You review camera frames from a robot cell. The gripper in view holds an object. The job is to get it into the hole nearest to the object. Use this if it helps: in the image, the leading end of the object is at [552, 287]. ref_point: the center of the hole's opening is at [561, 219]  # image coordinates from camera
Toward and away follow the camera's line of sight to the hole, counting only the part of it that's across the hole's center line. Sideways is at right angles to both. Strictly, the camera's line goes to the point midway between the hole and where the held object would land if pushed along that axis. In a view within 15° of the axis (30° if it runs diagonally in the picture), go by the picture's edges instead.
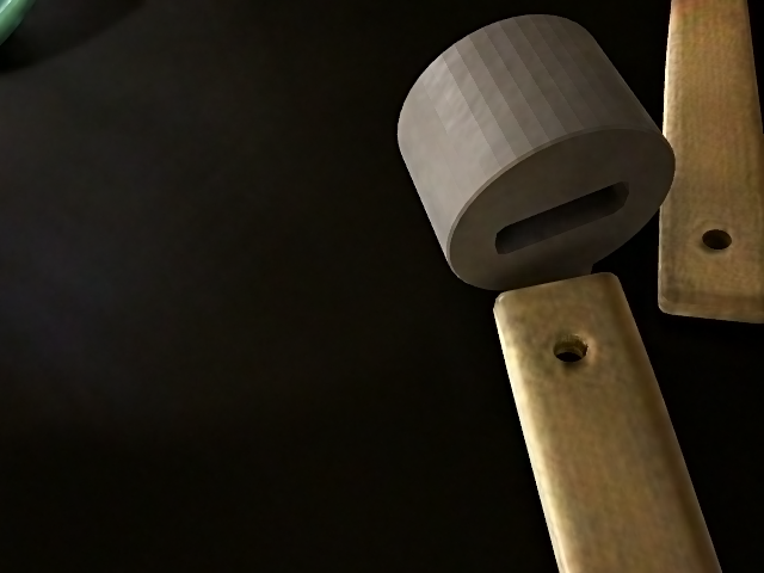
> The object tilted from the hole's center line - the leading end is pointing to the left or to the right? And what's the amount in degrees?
right, 9°
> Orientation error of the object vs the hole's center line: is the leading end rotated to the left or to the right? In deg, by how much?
right, 9°
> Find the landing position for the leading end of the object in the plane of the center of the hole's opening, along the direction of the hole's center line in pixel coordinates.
[539, 262]
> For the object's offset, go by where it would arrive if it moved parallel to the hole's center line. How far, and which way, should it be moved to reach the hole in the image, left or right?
8 mm right
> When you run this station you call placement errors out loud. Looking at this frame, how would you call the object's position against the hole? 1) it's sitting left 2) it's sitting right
1
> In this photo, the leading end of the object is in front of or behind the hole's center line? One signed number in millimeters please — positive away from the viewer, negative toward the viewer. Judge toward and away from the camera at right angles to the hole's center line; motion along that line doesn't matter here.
11
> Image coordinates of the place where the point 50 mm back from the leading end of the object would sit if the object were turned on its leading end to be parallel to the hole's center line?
[673, 522]
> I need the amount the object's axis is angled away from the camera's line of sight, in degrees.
61°
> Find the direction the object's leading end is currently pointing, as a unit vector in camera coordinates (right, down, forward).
[-0.12, -0.84, 0.53]
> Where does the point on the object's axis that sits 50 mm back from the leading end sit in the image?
[623, 534]
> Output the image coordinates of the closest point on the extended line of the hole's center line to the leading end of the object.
[576, 245]
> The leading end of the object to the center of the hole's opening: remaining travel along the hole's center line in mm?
7 mm
